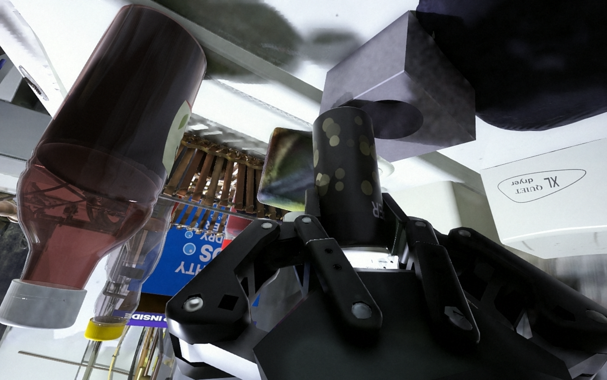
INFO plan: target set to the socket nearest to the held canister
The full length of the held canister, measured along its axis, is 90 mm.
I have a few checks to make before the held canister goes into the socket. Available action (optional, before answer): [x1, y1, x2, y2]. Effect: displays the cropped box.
[220, 50, 460, 290]
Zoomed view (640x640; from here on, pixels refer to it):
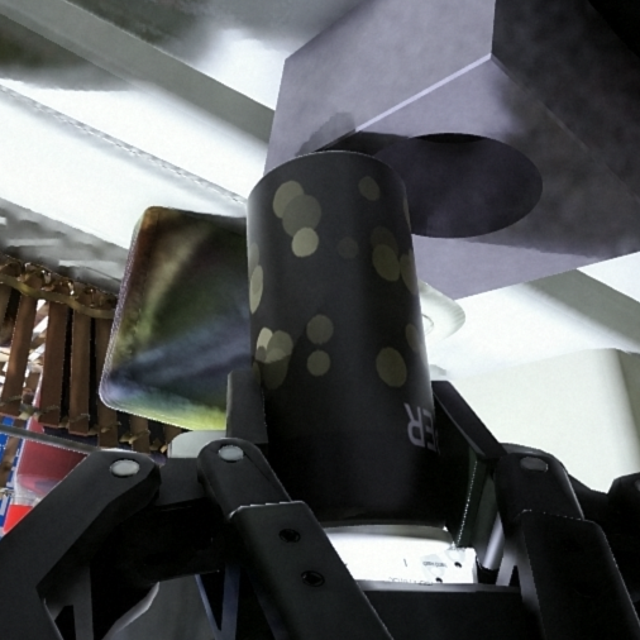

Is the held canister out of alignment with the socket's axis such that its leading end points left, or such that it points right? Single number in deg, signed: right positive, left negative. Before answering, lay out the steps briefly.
Leading end at (323, 197)
50 mm back along its center line: (342, 378)
If it were straight, that would be at (295, 377)
The difference has a component of 47.0 px right
At about 4.27 px/mm, that's 47.0 / 4.27 = 11.0 mm
Its tail end leans asin(11.0 / 50) = 13° that way, so its leading end points left
Answer: -13
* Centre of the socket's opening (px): (445, 191)
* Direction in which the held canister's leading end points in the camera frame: [-0.04, -0.93, 0.35]
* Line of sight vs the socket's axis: 56°
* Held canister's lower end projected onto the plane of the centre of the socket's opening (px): (326, 178)
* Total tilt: 13°
